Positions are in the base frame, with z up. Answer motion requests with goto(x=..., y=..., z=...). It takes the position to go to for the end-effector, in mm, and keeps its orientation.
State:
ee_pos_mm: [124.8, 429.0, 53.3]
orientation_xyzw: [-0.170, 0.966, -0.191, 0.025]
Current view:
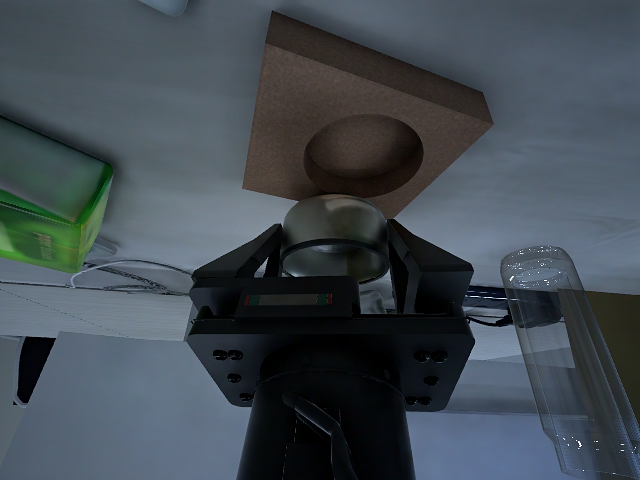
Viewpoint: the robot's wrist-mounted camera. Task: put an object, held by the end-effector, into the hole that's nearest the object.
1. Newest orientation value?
[-0.170, 0.966, -0.191, 0.025]
